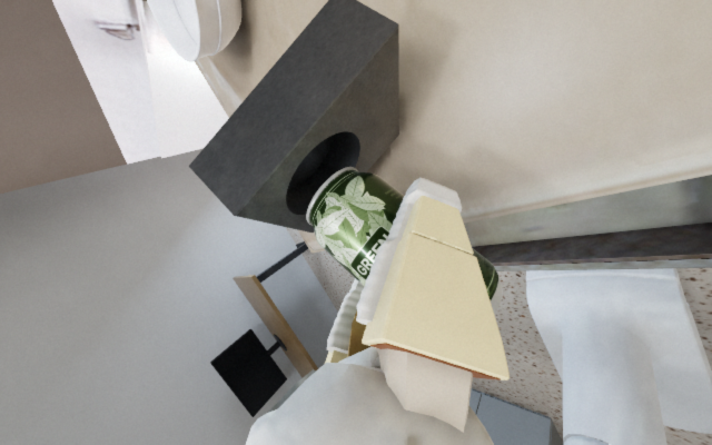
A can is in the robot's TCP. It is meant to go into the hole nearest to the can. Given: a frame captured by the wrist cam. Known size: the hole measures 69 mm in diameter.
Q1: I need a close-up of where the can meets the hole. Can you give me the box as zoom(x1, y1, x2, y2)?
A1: zoom(240, 90, 420, 270)
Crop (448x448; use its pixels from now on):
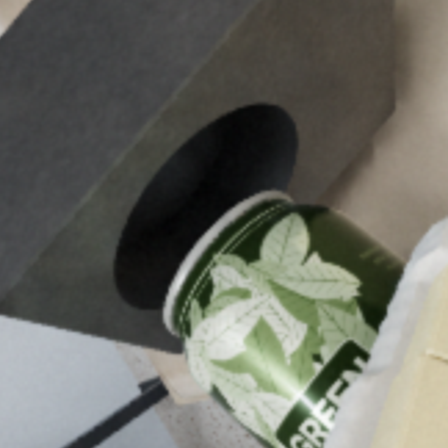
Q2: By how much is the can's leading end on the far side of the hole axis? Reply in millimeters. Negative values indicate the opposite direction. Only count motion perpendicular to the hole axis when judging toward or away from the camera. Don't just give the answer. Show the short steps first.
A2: Leading end at [229, 264], hole at [214, 216]
Gap along the axis ≈ 7.0 mm
Pushed straight in, it lands at [214, 250]
Its miss has a component of 21.8 px away from the camera
Scale that way ≈ 1.5 px/mm
Offset = 21.8 / 1.5 = 14.5 mm
Final answer: +14.5
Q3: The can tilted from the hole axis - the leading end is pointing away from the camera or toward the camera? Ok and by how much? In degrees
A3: 0°
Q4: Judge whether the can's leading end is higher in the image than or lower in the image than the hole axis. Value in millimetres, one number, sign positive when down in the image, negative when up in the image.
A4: +7.6
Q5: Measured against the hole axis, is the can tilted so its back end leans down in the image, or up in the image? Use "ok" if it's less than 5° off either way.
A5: ok
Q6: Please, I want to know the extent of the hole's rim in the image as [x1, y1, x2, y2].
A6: [114, 103, 297, 309]
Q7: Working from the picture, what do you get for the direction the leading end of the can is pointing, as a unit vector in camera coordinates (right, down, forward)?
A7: [-0.74, -0.64, 0.23]
